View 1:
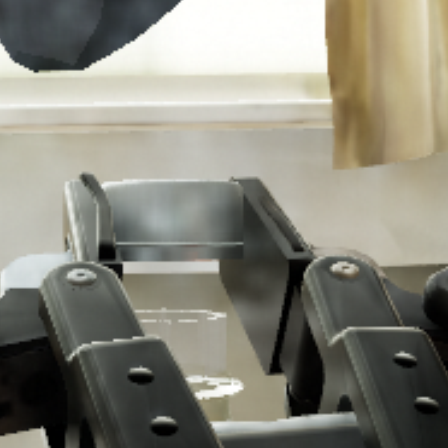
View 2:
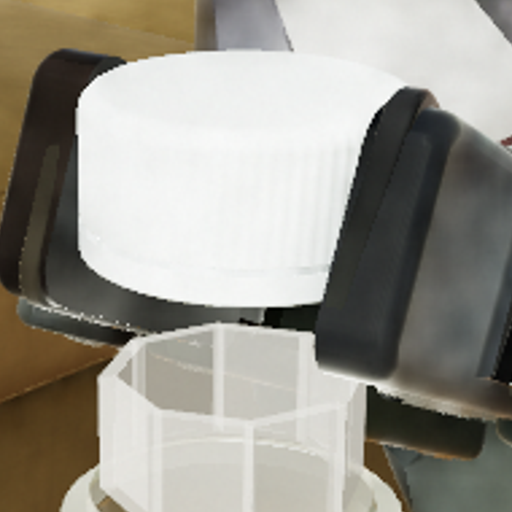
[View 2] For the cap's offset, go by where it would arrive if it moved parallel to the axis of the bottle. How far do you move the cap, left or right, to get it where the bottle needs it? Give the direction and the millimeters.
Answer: 1 mm left
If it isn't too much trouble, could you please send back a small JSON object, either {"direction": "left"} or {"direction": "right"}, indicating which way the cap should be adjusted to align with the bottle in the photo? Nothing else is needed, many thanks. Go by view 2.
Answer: {"direction": "left"}
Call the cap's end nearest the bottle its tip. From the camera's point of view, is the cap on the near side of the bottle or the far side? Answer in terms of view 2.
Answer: The far side.
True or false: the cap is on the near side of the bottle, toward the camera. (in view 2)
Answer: False
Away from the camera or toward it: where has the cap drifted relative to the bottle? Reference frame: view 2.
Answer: Away from it
